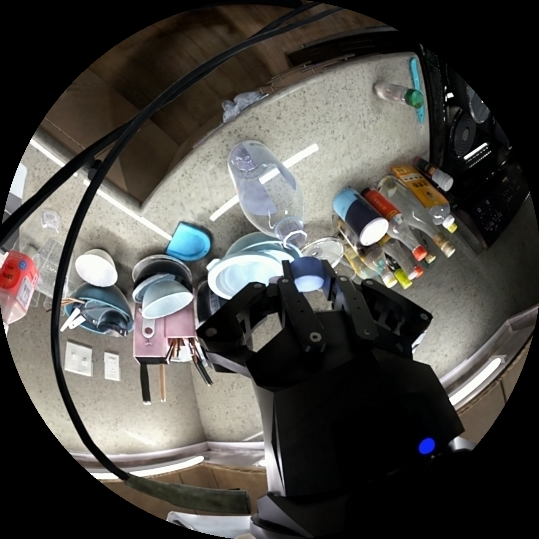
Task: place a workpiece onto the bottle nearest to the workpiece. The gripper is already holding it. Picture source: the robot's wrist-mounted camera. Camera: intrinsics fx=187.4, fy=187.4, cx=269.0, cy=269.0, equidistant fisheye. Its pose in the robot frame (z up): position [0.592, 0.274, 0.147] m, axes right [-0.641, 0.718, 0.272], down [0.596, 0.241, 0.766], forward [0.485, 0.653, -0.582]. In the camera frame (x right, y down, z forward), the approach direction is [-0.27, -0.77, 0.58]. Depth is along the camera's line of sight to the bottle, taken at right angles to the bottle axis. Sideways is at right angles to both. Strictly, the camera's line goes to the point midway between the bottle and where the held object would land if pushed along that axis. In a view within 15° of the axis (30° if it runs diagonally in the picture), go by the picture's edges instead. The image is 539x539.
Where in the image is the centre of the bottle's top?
(295, 240)
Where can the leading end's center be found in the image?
(305, 266)
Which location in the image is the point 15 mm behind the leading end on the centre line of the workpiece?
(306, 280)
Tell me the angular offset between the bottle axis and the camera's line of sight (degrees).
50 degrees
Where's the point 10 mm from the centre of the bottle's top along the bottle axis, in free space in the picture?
(299, 247)
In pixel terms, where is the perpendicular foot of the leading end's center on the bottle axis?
(306, 260)
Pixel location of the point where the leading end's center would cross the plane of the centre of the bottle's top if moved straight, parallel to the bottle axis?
(295, 246)
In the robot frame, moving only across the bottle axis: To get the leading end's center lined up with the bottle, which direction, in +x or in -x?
-x
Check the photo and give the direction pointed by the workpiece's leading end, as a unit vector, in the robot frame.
[-0.22, 0.16, -0.96]
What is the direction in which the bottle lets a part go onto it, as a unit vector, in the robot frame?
[0.00, 0.00, -1.00]
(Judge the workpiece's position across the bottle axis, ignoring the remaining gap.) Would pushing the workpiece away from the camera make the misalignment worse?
Yes
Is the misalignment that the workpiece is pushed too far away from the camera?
Yes
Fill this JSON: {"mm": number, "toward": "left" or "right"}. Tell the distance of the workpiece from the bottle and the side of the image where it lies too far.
{"mm": 3, "toward": "left"}
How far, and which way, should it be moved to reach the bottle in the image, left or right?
3 mm right
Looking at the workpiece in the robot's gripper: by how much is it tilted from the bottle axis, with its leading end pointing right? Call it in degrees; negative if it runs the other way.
16
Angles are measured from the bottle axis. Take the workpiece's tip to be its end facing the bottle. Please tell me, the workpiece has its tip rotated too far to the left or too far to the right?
Too far to the right.
